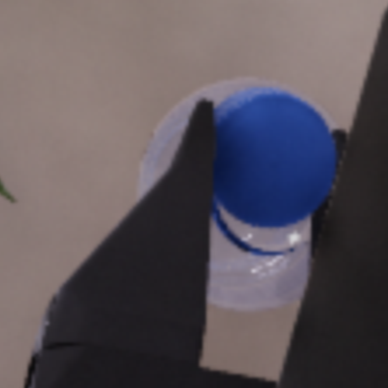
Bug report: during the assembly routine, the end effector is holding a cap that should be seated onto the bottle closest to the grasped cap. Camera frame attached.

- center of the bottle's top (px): [274, 193]
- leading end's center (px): [261, 152]
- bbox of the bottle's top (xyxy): [220, 137, 328, 250]
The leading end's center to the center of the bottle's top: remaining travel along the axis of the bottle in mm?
Can't tell exactly from nearly end-on: about 0 to 15 mm. A side view would settle it.
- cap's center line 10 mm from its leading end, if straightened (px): [267, 151]
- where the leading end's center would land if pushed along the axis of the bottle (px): [258, 153]
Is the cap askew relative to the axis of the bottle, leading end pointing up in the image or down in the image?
up
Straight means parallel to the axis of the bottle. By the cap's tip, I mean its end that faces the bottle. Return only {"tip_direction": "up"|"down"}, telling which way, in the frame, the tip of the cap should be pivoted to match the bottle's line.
{"tip_direction": "down"}
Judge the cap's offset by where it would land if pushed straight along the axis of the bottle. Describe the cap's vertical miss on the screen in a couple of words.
Too far up
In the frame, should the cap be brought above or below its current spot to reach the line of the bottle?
Below
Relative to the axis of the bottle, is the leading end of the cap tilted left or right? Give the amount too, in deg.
left, 3°
